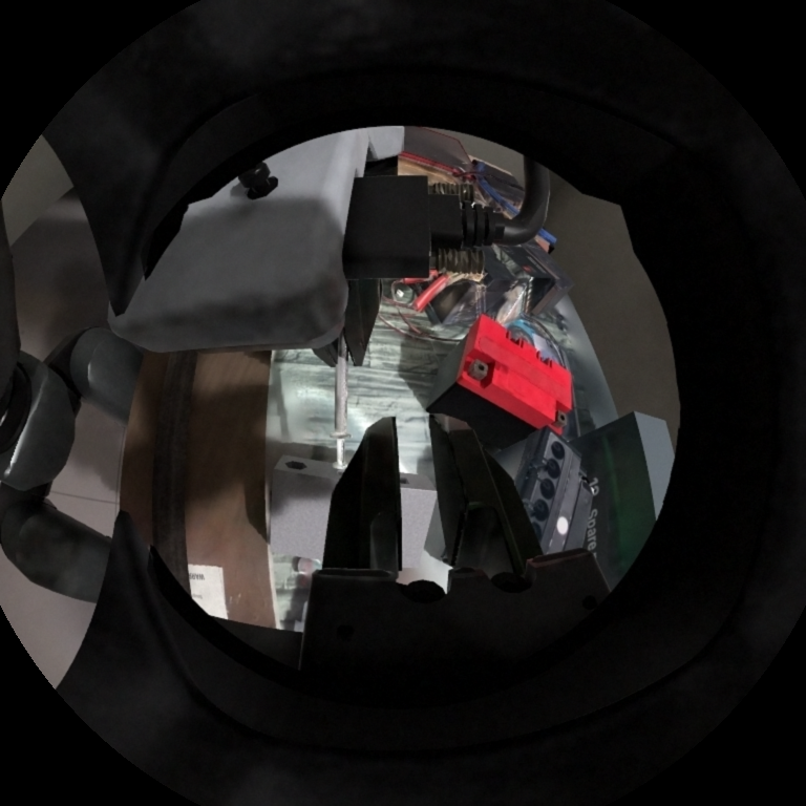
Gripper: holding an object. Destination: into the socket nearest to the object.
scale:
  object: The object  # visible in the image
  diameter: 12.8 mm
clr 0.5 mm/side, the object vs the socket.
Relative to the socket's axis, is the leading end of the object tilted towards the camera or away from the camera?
towards
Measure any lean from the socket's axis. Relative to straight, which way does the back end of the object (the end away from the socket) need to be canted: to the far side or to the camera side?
Camera side
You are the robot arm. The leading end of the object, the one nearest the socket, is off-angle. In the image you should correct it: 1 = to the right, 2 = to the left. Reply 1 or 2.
2
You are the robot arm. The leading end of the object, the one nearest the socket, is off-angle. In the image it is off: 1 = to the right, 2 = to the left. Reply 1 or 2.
1
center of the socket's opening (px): (348, 473)
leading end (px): (341, 466)
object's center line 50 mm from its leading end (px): (341, 377)
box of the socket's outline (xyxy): [336, 469, 360, 478]
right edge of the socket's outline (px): (360, 475)
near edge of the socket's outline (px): (348, 477)
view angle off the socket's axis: 68.9 deg
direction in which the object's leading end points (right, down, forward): [-0.03, 1.00, 0.07]
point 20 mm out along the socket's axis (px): (353, 441)
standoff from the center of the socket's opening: 5.1 mm
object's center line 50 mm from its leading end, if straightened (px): (355, 379)
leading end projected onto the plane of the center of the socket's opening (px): (339, 474)
